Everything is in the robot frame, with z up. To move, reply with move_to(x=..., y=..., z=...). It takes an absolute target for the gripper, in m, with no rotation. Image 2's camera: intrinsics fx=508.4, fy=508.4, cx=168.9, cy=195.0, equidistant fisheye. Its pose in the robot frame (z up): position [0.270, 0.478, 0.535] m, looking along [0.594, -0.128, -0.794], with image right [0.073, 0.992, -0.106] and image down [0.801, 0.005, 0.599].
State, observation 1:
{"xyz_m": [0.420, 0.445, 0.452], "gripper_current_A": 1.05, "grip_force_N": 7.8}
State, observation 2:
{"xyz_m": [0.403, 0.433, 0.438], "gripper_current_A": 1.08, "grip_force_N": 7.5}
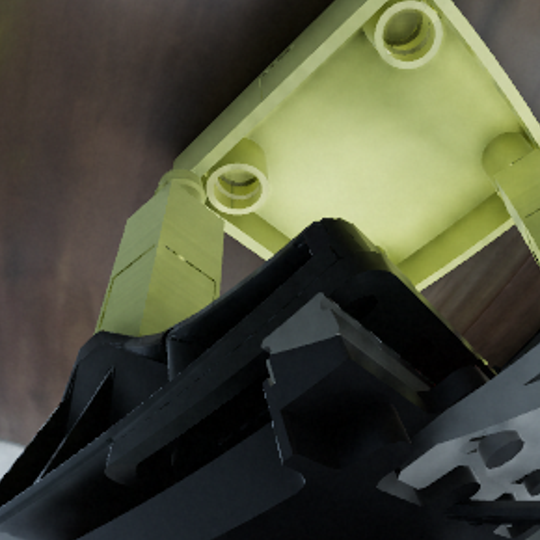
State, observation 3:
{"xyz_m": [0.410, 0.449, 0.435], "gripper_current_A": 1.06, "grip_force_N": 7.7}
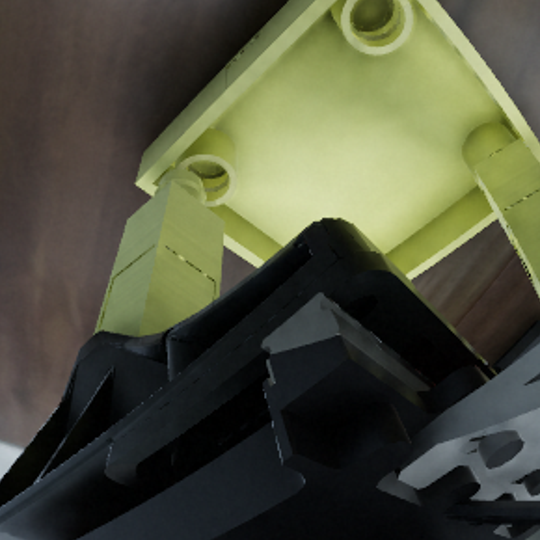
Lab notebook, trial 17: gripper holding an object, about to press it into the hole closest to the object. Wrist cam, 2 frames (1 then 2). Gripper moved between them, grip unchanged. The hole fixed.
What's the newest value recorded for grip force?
7.7 N

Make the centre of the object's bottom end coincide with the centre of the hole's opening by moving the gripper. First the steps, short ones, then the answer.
Now at [0.410, 0.449, 0.435]
Move by [0.006, 0.010, -0.013]
x: 0.410 + 0.006 = 0.416
y: 0.449 + 0.010 = 0.459
z: 0.435 - 0.013 = 0.422
Answer: move_to(x=0.416, y=0.459, z=0.422)

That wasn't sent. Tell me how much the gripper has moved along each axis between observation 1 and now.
[-0.010, 0.004, -0.017]
